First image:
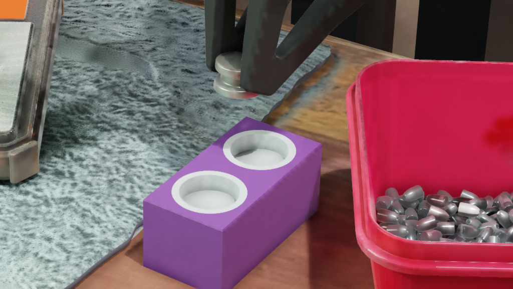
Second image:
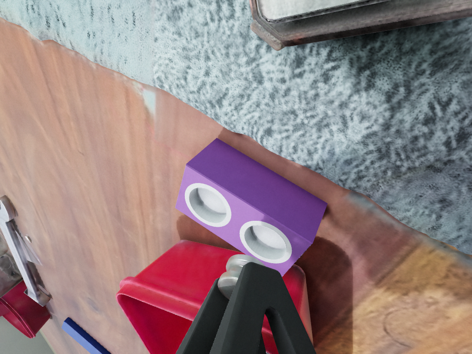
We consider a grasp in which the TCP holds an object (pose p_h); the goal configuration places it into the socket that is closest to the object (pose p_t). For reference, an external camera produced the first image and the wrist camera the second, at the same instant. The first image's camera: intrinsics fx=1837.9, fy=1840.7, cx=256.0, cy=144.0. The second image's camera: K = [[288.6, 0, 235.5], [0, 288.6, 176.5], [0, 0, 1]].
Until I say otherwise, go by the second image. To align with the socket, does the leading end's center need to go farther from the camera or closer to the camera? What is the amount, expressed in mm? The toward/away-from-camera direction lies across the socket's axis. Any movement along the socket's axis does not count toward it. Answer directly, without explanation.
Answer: farther, 9.1 mm
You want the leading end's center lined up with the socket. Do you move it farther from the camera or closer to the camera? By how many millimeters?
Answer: farther, 9.1 mm
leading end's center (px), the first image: [237, 89]
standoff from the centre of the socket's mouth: 22.3 mm
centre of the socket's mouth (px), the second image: [264, 242]
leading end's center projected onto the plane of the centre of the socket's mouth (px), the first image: [236, 143]
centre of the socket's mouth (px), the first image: [259, 149]
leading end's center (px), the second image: [248, 268]
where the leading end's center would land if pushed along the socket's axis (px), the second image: [269, 230]
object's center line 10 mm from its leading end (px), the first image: [239, 62]
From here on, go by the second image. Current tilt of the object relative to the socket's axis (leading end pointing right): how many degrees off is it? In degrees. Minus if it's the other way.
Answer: -6
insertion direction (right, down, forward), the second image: [0.45, -0.52, 0.72]
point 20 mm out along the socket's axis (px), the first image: [261, 101]
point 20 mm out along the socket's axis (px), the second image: [246, 276]
